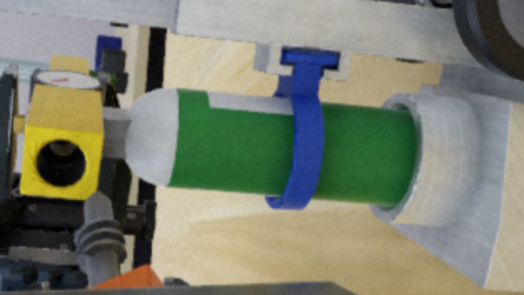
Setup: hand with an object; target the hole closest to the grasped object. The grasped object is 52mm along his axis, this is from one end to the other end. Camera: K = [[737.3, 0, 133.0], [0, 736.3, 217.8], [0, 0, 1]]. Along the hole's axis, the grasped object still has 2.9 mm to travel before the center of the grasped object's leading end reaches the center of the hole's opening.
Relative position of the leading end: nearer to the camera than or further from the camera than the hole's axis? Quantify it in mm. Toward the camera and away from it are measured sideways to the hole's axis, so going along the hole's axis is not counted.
further, 7.4 mm
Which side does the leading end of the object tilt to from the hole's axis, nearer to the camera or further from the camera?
nearer
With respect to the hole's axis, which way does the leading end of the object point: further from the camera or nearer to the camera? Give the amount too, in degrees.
nearer, 15 degrees
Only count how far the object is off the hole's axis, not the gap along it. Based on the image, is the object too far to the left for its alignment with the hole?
No
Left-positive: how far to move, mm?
9.2 mm
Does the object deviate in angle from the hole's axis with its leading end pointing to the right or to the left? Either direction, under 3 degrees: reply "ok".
ok
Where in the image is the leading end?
[97, 194]
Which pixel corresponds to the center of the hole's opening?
[60, 164]
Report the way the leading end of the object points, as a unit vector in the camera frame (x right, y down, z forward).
[-0.08, -0.64, 0.76]
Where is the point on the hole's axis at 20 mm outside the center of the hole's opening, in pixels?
[59, 194]
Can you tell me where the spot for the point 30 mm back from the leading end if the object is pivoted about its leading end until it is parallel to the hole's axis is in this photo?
[100, 247]
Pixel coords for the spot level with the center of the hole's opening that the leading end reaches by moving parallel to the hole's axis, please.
[96, 190]
